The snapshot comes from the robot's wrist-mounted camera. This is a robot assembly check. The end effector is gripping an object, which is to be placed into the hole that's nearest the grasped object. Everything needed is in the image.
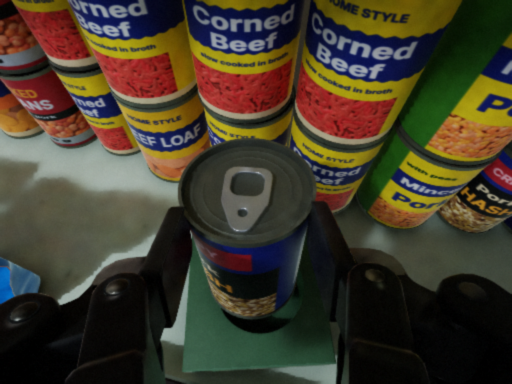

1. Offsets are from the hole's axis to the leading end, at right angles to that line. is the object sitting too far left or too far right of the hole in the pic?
too far left

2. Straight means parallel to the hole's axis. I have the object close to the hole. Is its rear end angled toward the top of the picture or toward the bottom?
Top

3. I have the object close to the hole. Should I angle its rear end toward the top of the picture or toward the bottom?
Bottom

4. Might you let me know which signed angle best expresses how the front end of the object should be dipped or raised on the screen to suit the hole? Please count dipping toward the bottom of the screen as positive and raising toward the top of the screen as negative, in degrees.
-8°

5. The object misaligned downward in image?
No

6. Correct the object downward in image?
Yes
